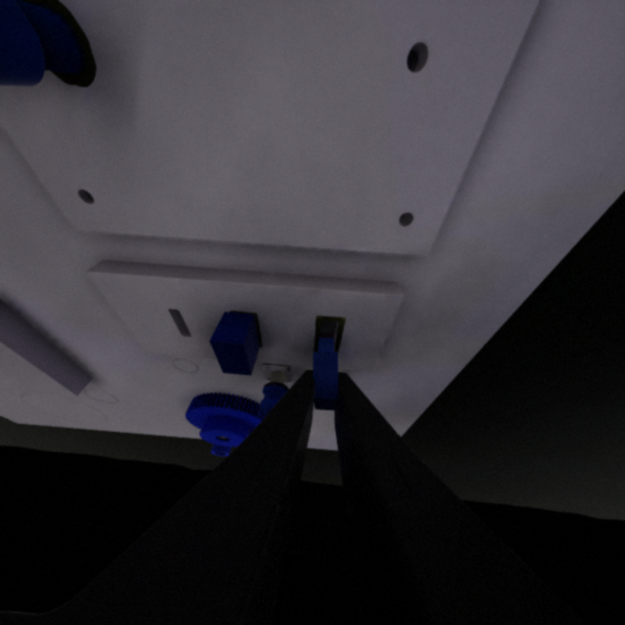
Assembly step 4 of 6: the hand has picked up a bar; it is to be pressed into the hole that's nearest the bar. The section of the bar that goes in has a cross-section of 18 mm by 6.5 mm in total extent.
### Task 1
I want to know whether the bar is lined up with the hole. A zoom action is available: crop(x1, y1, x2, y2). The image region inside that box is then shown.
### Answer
crop(260, 310, 380, 430)
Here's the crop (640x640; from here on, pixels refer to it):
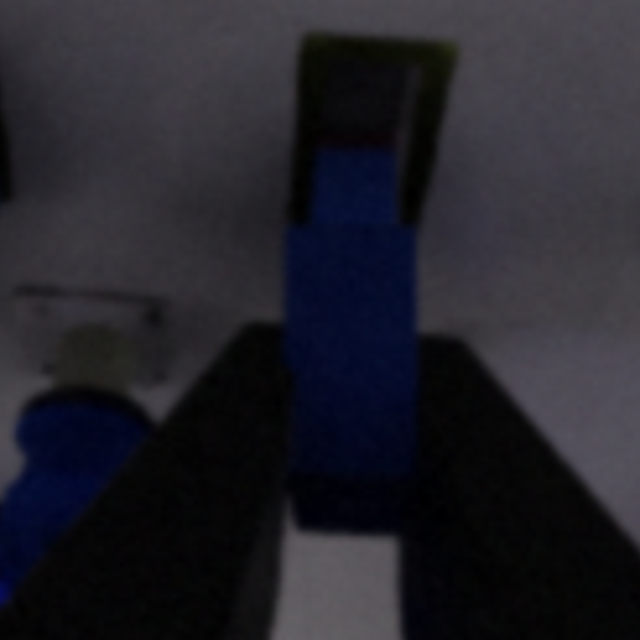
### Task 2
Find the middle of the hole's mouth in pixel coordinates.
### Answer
(364, 144)
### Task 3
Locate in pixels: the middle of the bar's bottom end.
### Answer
(361, 204)
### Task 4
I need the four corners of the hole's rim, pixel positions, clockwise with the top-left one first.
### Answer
(327, 56), (425, 64), (396, 220), (310, 213)
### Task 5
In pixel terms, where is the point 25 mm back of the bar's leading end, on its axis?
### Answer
(353, 490)
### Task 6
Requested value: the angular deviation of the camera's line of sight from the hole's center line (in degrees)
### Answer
49°
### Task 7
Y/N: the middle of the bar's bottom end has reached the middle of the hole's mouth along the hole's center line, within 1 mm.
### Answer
yes
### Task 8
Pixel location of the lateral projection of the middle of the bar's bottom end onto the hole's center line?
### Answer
(364, 148)
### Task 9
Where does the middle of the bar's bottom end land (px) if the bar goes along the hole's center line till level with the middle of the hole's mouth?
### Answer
(361, 199)
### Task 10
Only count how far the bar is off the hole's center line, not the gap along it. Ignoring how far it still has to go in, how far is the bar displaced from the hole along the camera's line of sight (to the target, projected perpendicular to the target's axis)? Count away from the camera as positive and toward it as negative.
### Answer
+7.2 mm
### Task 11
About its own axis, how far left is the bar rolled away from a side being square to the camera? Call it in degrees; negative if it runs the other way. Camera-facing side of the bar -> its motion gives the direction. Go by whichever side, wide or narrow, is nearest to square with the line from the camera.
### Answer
3
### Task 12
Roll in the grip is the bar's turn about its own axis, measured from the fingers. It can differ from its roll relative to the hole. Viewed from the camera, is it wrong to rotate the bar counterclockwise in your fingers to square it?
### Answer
Yes
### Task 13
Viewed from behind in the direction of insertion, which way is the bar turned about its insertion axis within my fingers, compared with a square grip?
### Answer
Anticlockwise
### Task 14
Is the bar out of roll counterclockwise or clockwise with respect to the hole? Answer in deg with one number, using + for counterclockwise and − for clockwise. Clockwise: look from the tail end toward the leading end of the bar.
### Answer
8
